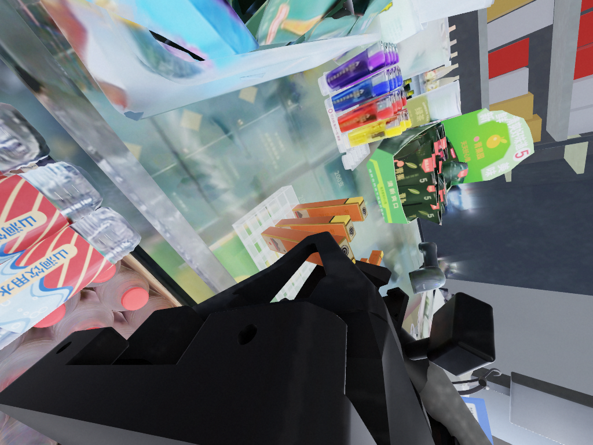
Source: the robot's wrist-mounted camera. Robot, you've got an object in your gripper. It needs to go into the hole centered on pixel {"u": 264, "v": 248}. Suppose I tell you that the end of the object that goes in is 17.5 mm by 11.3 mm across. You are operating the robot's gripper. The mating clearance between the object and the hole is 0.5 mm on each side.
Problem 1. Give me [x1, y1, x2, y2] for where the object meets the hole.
[240, 210, 340, 310]
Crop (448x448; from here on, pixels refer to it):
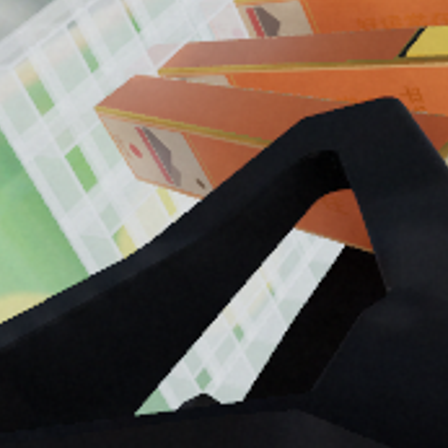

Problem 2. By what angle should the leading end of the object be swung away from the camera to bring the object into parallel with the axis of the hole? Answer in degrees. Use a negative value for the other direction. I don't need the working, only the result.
-11

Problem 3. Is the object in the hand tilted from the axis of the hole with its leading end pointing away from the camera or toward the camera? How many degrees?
away, 11 degrees

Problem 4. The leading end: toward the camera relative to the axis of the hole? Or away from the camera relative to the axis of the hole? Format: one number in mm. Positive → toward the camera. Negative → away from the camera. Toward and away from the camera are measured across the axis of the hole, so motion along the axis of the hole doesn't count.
-0.6

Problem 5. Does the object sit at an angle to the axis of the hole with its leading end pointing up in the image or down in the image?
up

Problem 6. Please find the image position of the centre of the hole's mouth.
(110, 173)

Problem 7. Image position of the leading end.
(136, 126)

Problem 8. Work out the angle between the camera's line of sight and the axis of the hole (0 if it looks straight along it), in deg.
40 degrees

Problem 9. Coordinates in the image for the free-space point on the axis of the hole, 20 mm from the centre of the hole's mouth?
(183, 179)

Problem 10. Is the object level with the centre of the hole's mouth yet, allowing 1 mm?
no

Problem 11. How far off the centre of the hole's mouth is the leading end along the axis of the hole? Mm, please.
5.9 mm

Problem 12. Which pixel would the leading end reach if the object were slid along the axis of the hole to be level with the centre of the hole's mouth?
(115, 126)
